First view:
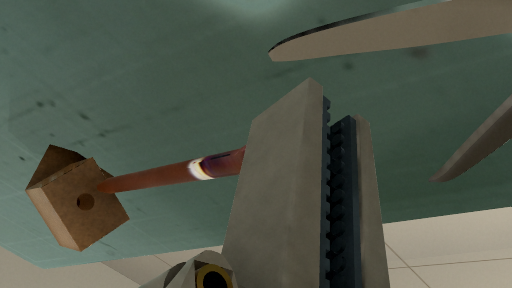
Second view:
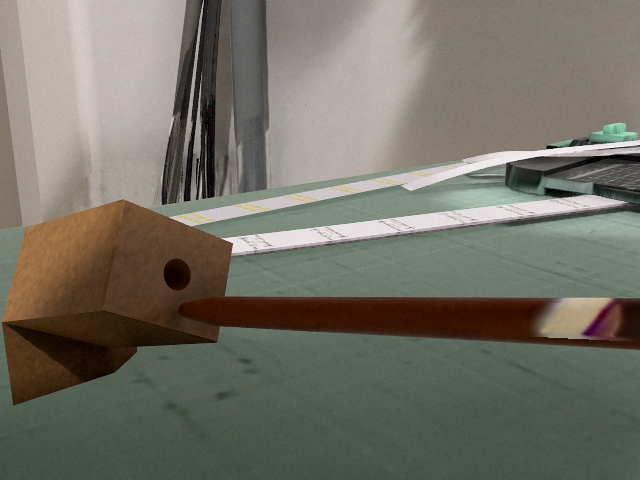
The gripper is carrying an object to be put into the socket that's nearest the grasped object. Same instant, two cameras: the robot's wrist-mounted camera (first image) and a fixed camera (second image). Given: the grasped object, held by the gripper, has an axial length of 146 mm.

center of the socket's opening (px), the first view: (85, 201)
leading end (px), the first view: (100, 187)
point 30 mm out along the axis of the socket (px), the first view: (103, 201)
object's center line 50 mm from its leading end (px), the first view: (145, 178)
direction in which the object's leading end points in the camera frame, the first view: [-0.56, 0.13, 0.82]
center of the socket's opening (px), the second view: (177, 274)
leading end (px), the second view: (184, 310)
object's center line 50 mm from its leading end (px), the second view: (345, 314)
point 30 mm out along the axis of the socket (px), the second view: (265, 260)
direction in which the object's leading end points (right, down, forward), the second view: [-0.72, 0.05, 0.69]
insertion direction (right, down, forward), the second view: [-0.74, 0.13, 0.66]
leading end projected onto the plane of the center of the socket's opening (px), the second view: (178, 310)
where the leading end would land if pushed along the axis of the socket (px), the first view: (99, 187)

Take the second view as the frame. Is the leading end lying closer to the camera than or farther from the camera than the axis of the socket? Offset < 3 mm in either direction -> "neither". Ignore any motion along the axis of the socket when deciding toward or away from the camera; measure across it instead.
neither

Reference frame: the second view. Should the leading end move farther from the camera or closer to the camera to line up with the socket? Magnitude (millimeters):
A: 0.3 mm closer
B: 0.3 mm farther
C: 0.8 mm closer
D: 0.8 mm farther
D

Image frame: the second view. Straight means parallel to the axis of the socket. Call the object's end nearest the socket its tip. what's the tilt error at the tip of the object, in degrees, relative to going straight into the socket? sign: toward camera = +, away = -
-2°

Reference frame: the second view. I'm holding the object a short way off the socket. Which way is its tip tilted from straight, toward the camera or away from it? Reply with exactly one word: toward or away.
away

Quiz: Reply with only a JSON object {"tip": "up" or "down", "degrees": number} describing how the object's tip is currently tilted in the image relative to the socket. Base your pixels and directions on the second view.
{"tip": "up", "degrees": 4}

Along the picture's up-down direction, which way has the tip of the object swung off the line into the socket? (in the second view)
Upward

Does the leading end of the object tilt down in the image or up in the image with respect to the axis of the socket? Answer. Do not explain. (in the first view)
down

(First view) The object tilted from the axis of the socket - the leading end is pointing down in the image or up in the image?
down

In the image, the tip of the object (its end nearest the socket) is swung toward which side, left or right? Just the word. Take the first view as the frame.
left

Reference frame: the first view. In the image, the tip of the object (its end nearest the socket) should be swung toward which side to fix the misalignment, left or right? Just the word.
right
